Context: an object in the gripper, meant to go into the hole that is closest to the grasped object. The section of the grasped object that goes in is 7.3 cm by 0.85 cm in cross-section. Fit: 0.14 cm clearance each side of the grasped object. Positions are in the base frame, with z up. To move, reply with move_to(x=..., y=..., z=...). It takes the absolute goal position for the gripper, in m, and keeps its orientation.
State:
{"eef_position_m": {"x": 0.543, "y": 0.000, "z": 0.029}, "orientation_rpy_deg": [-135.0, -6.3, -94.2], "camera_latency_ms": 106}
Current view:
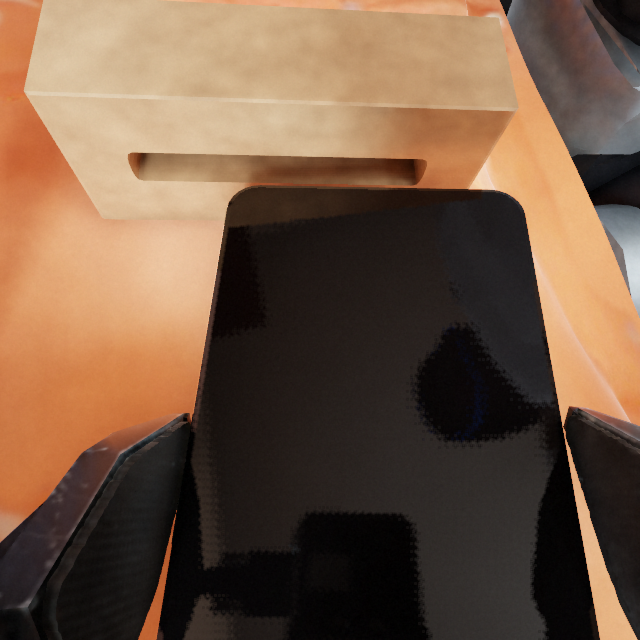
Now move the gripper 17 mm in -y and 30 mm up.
move_to(x=0.543, y=-0.017, z=0.059)
